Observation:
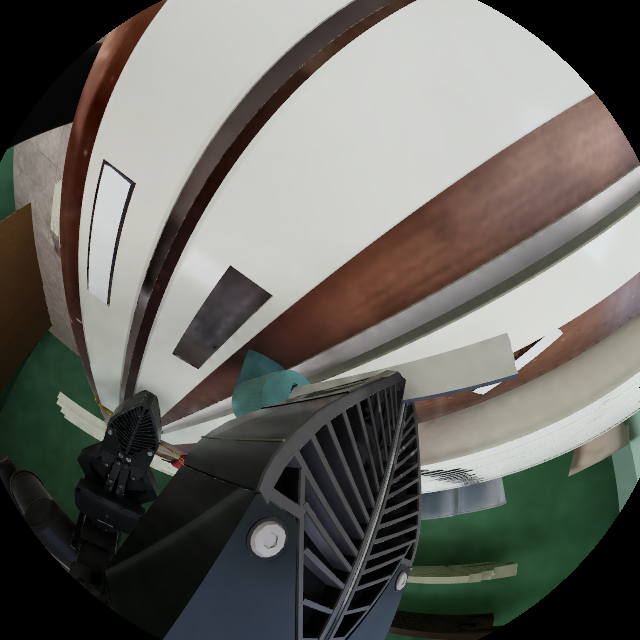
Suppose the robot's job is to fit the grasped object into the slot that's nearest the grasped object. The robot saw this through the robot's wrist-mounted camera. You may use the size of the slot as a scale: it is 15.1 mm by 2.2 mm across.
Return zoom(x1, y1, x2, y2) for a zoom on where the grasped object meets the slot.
zoom(240, 360, 340, 460)
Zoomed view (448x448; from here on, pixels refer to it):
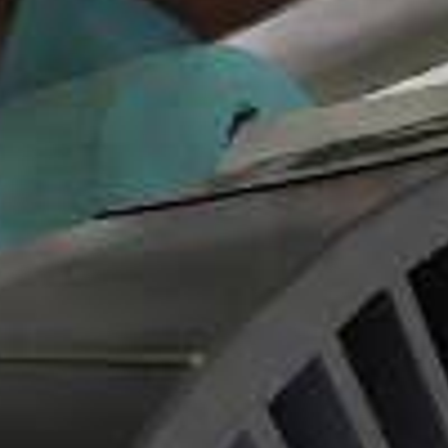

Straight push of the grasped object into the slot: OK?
No. Tilt the grasped object's tail end 8 degrees to the near side, pivoting on its leading end. Twist it 21 degrees counterclockwise, as seen from its tail end. Shift the grasped object 5 mm to the far side. Then slide it straight in.

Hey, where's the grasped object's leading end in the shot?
[207, 182]

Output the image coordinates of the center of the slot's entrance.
[225, 179]

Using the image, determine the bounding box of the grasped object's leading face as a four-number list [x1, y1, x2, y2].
[159, 121, 251, 248]

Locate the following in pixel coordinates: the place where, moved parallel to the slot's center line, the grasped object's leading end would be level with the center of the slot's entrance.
[178, 185]
